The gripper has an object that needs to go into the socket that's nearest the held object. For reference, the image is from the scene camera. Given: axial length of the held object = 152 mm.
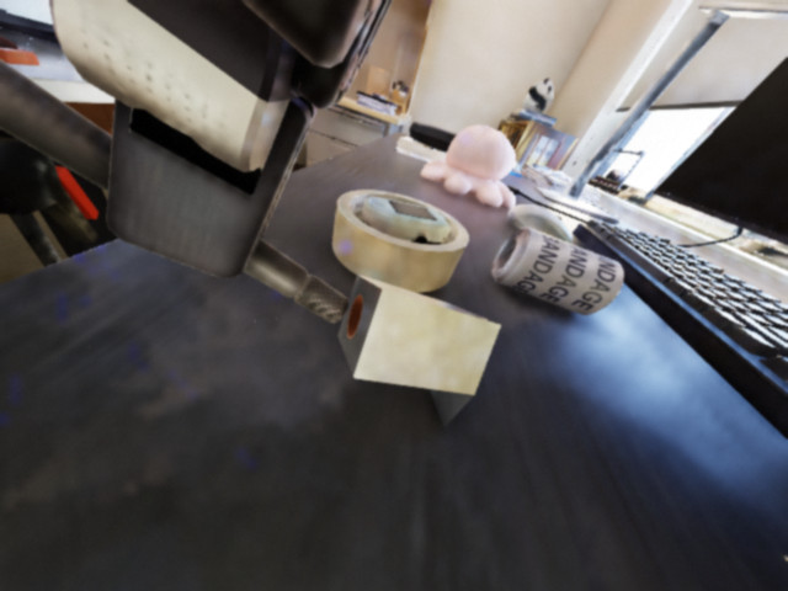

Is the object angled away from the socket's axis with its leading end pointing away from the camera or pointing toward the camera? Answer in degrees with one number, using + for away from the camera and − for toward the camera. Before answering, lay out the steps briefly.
If it were straight, the object would be seen about 78° from end-on
It's seen about 65° from end-on
Its tail end leans 78 - 65 = 13° toward the camera, so its leading end points away from the camera
So: 13
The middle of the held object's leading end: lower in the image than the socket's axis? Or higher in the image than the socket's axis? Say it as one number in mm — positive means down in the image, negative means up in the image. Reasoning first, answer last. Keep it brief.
Leading end at (340, 311), socket at (354, 316)
Gap along the axis ≈ 4.6 mm
Pushed straight in, it lands at (354, 314)
Its miss has a component of 1.5 px up in the image
Scale that way ≈ 3.19 px/mm
Offset = 1.5 / 3.19 = 0.5 mm
So: -0.5
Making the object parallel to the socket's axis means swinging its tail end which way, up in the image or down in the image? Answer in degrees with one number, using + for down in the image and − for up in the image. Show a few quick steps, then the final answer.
Leading end at (340, 311)
50 mm back along its center line: (143, 185)
If it were straight, that would be at (128, 258)
The difference has a component of 68.2 px up in the image
At about 4.71 px/mm, that's 68.2 / 4.71 = 14.5 mm
Its tail end leans asin(14.5 / 50) = 17° that way, so its leading end points down in the image
So: 17
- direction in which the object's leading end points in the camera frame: [0.65, 0.53, 0.54]
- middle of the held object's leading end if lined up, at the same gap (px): (340, 312)
